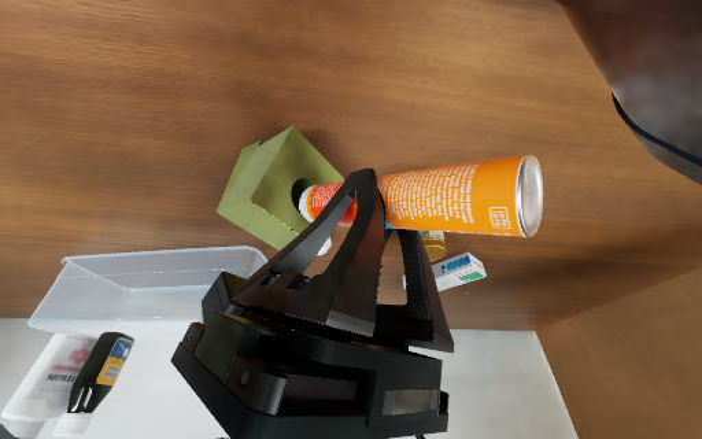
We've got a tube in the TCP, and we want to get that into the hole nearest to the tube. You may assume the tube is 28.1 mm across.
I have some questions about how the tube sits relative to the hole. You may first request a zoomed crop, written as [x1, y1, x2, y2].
[250, 120, 440, 310]
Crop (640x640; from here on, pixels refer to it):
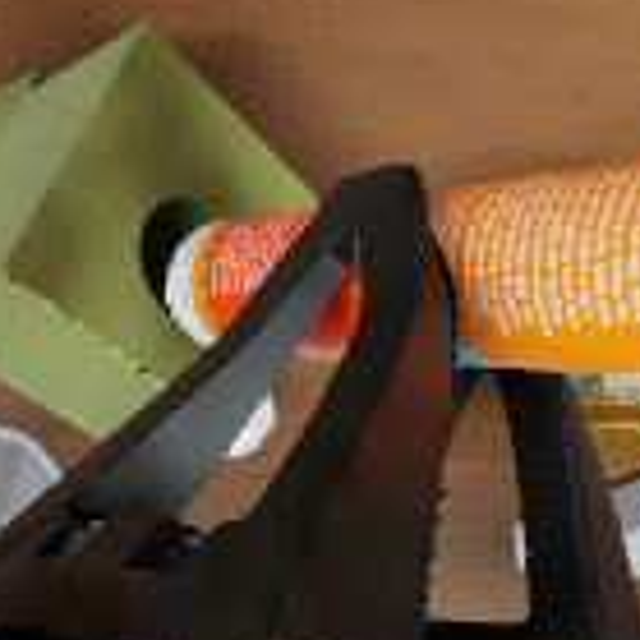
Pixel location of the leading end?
(222, 286)
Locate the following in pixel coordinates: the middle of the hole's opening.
(194, 261)
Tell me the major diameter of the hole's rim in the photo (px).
132 px
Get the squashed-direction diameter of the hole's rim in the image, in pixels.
99 px
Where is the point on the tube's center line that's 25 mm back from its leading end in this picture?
(293, 283)
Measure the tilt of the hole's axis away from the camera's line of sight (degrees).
41°
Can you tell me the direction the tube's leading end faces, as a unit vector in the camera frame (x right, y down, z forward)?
[-0.66, -0.02, 0.75]
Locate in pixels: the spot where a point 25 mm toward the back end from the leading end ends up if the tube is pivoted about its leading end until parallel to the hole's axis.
(306, 265)
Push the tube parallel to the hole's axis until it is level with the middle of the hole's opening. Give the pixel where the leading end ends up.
(201, 291)
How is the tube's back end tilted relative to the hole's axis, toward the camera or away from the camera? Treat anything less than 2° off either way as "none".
Toward
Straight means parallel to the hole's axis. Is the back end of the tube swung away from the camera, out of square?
No
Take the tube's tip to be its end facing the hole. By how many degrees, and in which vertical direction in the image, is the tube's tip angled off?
6° up
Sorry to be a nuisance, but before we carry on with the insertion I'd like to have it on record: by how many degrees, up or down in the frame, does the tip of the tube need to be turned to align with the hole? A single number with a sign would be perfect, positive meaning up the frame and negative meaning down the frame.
-6°
